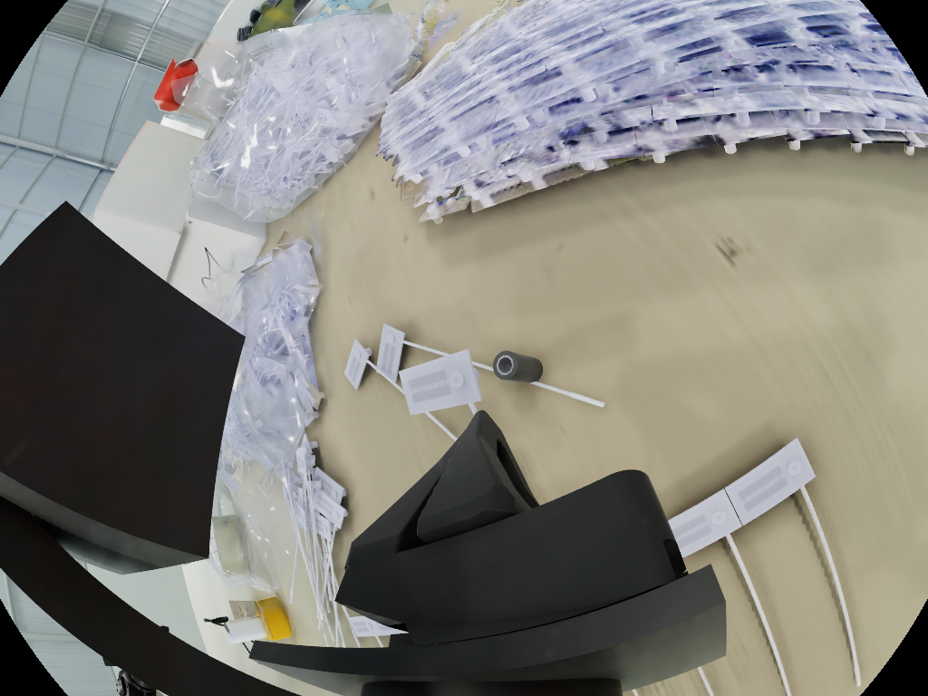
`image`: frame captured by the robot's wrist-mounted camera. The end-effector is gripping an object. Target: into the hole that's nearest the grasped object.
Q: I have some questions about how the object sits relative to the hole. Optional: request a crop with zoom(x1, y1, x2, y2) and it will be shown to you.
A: zoom(410, 320, 530, 440)
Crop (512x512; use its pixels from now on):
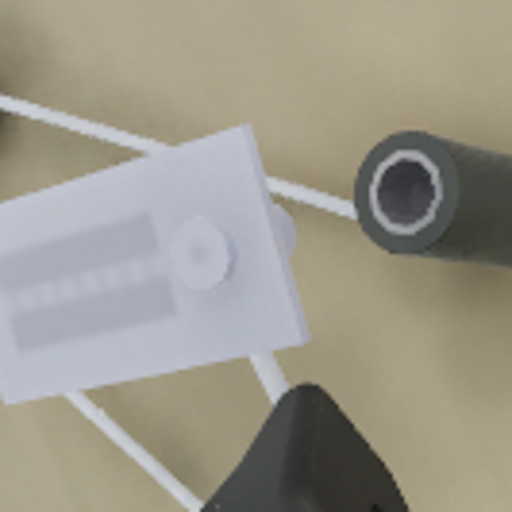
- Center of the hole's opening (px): (405, 192)
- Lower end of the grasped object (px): (270, 233)
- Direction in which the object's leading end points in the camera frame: [0.56, -0.10, 0.82]
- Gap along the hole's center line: 29.8 mm
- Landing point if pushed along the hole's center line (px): (426, 254)
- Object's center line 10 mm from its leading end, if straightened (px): (205, 224)

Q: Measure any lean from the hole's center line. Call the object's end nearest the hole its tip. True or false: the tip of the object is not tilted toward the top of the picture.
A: False

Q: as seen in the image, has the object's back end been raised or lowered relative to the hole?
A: it's been lowered.

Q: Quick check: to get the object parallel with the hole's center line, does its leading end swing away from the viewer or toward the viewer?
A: Toward

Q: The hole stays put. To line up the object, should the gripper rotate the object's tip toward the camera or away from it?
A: Rotate the tip 5° toward the camera.

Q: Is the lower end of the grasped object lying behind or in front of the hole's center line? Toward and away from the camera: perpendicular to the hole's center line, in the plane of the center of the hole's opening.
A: In front

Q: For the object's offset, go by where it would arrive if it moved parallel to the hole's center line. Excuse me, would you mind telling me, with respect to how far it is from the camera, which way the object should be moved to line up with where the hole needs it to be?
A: Farther from the camera
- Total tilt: 14°
